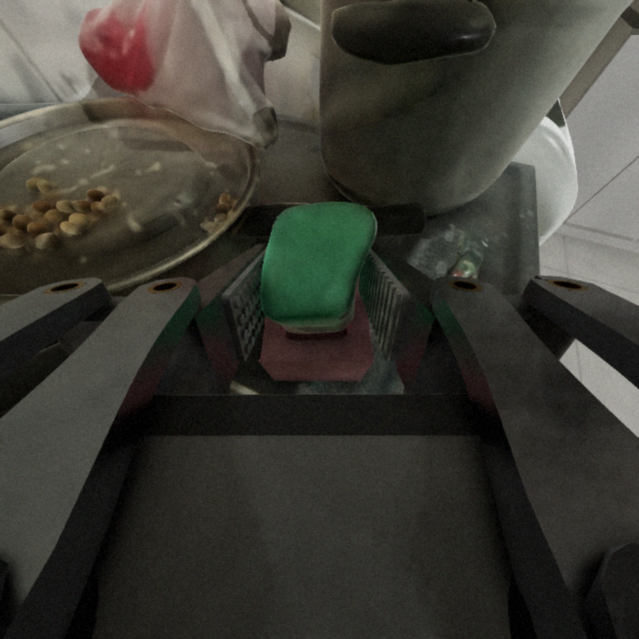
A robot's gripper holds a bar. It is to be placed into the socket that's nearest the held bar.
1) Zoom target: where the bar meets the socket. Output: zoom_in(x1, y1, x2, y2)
zoom_in(160, 140, 430, 410)
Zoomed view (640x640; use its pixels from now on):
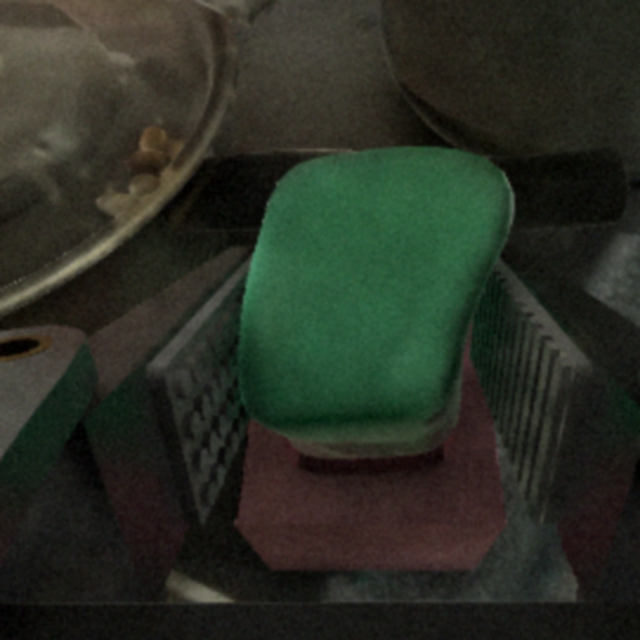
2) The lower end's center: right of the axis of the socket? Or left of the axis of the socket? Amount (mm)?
0 mm
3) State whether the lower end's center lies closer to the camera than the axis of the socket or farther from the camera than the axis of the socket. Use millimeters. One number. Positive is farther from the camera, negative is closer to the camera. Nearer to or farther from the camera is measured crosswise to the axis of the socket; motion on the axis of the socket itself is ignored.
-4
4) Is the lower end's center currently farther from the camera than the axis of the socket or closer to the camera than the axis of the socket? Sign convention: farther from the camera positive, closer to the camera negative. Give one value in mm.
-4
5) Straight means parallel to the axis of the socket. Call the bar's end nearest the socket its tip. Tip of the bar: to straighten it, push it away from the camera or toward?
Toward
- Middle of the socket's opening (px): (371, 385)
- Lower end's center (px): (372, 355)
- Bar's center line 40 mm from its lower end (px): (370, 294)
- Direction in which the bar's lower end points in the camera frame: [0.00, 0.09, 1.00]
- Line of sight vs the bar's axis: 13 degrees
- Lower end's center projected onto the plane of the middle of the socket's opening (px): (373, 398)
